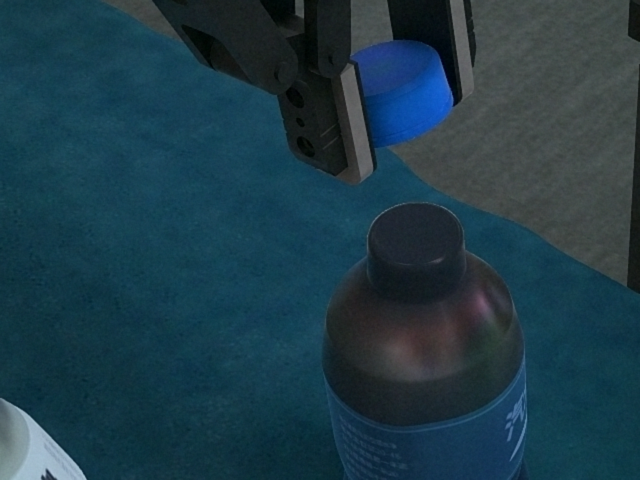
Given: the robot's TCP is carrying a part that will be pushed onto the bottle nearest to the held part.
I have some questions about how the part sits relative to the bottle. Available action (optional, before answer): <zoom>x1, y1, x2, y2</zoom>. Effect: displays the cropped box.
<zoom>240, 30, 560, 350</zoom>
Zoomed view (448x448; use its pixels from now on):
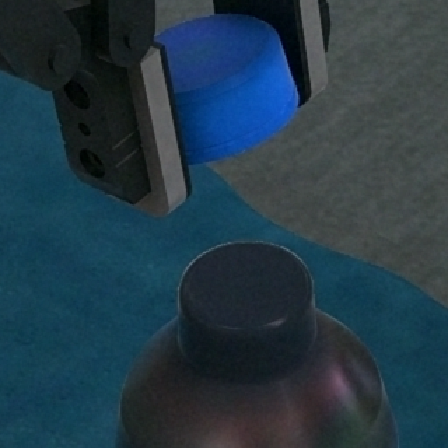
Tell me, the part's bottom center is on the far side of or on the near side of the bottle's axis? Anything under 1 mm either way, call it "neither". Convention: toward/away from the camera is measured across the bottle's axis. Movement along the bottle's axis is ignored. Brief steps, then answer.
Bottom at x=212, y=119, bottle at x=245, y=282
Gap along the axis ≈ 38.1 mm
Pushed straight on, it lands at x=221, y=261
Its miss has a component of 22.8 px to the far side
Scale that way ≈ 3.41 px/mm
Offset = 22.8 / 3.41 = 6.7 mm
=> far side
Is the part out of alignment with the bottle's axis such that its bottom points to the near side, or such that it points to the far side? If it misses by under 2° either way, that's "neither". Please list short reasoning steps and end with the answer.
Bottom at x=212, y=119
10 mm back along its center line: x=199, y=74
If it were straight, that would be at x=210, y=79
The difference has a component of 7.0 px to the far side
At about 3.33 px/mm, that's 7.0 / 3.33 = 2.1 mm
Its back end leans asin(2.1 / 10) = 12° that way, so its bottom points to the near side
=> near side
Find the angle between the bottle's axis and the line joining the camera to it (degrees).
46°
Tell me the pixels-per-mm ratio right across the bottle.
5.0
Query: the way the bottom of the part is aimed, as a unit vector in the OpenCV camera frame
[0.28, 0.82, 0.50]
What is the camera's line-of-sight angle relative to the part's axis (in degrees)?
63°
